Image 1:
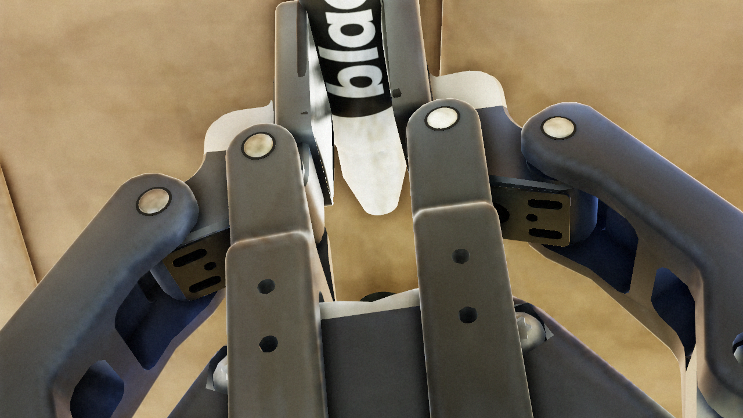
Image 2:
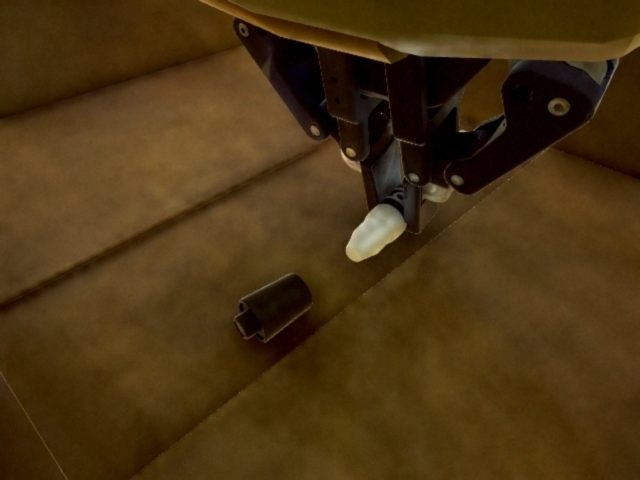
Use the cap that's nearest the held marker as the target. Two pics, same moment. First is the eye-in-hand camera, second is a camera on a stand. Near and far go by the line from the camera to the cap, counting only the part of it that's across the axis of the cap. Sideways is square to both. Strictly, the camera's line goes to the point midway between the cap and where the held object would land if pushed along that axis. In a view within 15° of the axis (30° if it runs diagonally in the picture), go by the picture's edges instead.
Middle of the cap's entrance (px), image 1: (385, 311)
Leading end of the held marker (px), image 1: (380, 204)
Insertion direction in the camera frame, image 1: [-0.03, 0.82, 0.57]
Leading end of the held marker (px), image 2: (353, 254)
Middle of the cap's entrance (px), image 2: (300, 290)
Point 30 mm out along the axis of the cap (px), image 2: (355, 254)
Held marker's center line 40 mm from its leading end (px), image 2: (401, 207)
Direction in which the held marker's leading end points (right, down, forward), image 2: [-0.62, 0.55, -0.56]
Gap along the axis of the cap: 31.0 mm
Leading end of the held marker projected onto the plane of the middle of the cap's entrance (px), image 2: (296, 290)
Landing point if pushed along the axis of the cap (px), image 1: (375, 306)
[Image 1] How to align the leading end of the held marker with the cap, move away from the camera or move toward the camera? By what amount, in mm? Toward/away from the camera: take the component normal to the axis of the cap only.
Toward, 1.9 mm
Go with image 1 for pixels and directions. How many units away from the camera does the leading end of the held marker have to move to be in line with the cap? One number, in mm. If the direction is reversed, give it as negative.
-1.9
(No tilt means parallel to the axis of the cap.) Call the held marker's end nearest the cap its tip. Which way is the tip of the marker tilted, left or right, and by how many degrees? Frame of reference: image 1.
Right, 10 degrees
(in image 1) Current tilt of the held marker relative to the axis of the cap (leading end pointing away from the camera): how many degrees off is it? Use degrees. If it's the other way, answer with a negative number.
2
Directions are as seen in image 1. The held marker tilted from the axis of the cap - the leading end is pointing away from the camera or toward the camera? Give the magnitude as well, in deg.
Away, 2°
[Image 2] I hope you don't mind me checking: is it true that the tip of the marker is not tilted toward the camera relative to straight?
No
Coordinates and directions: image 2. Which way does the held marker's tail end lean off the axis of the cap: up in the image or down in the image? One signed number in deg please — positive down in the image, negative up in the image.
-9
